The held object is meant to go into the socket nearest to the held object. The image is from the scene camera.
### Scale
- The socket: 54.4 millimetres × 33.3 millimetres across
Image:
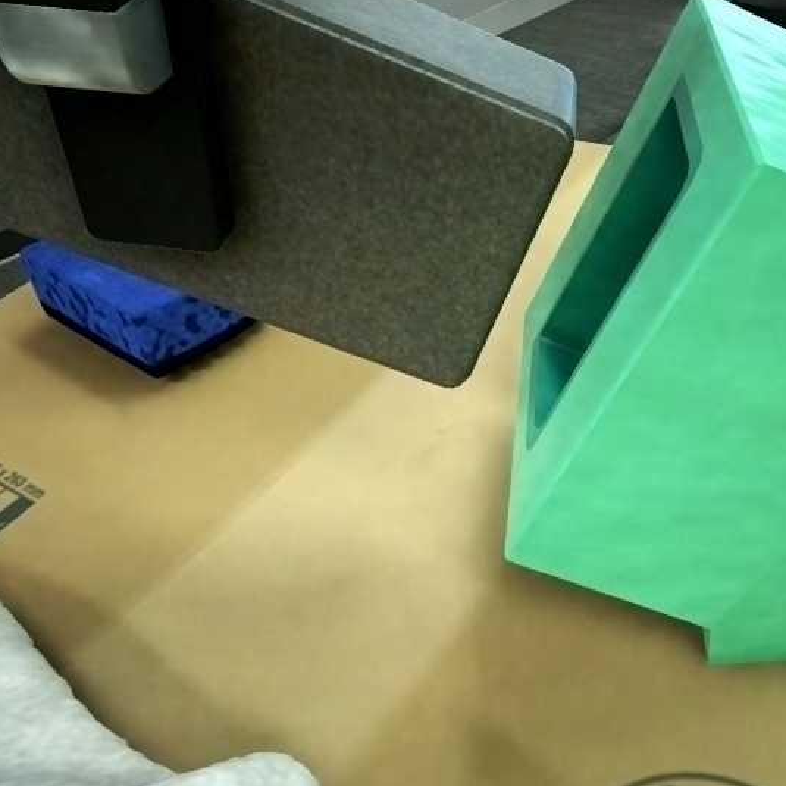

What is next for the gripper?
It's lined up and straight, so push it straight in.
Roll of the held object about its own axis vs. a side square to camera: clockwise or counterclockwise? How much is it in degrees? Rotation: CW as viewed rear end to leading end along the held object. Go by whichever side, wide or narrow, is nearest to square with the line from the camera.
26 degrees clockwise
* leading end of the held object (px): (521, 240)
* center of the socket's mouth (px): (600, 271)
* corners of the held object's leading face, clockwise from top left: (582, 76), (581, 141), (463, 396), (479, 310)
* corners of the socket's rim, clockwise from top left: (672, 91), (691, 175), (532, 440), (539, 336)
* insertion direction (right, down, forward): [0.93, 0.33, 0.17]
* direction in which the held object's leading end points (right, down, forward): [0.93, 0.33, 0.14]
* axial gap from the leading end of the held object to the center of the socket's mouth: 15 mm
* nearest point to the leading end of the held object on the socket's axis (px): (521, 239)
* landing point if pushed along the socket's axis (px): (600, 272)
